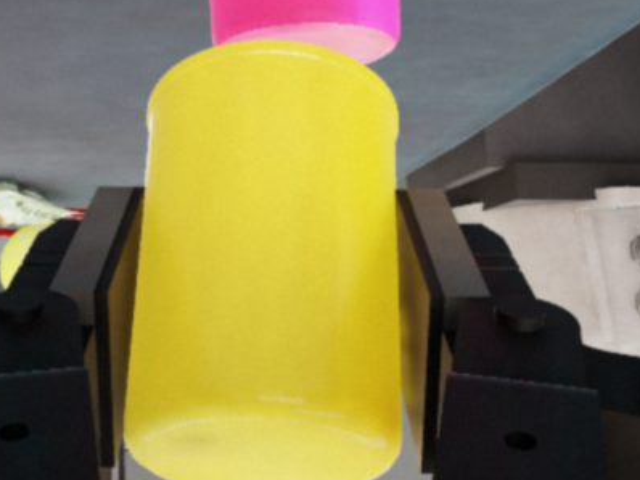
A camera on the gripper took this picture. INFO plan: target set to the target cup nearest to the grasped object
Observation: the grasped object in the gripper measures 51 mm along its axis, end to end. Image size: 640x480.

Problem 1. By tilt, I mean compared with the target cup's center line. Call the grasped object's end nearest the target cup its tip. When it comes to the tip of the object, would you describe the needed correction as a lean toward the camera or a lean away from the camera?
Toward
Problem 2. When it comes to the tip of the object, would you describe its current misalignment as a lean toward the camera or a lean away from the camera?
Away
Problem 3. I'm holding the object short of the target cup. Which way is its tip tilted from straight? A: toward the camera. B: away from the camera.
B
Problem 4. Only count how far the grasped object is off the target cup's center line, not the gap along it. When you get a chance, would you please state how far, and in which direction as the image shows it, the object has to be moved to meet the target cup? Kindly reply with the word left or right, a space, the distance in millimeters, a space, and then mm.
right 5.5 mm
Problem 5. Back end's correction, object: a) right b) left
a
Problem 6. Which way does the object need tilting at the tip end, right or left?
Left
